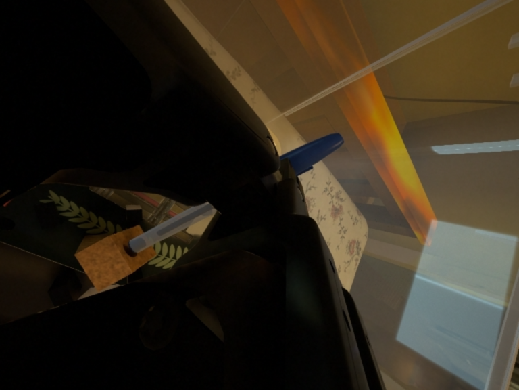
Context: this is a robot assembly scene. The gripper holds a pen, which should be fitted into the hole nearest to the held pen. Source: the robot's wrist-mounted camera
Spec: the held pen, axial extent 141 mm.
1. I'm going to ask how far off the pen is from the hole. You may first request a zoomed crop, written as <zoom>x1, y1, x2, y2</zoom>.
<zoom>90, 190, 190, 290</zoom>
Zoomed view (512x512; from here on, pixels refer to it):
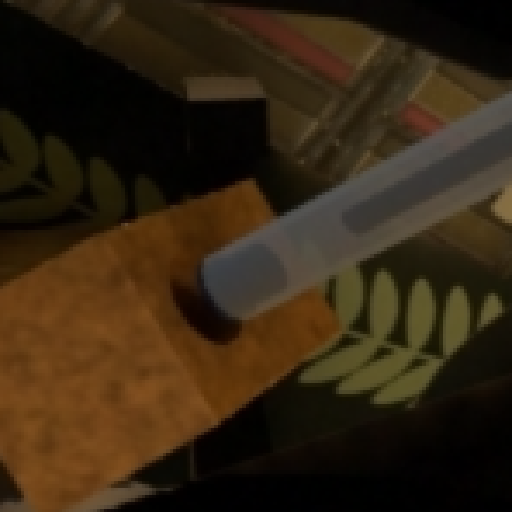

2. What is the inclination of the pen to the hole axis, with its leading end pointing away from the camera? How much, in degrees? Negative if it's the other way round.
16

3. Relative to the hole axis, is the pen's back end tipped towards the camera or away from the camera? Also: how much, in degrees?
towards, 16°

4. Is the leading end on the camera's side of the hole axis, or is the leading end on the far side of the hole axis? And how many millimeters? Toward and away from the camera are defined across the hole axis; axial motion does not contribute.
camera's side, 2.2 mm

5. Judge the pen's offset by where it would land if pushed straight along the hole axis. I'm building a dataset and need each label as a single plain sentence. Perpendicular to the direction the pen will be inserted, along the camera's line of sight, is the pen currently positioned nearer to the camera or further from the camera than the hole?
It is positioned nearer to the camera.

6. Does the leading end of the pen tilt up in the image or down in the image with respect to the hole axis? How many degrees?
up, 1°

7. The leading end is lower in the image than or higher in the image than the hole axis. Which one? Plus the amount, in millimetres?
lower, 0.1 mm

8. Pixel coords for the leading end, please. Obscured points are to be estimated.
[218, 292]

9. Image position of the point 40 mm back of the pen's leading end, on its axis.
[452, 169]

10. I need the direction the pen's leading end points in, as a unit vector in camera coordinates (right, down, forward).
[-0.86, 0.43, 0.27]

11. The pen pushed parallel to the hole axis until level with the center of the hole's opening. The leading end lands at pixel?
[196, 304]

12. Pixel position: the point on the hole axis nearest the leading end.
[227, 286]

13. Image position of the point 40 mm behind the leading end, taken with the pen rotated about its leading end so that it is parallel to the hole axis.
[491, 139]
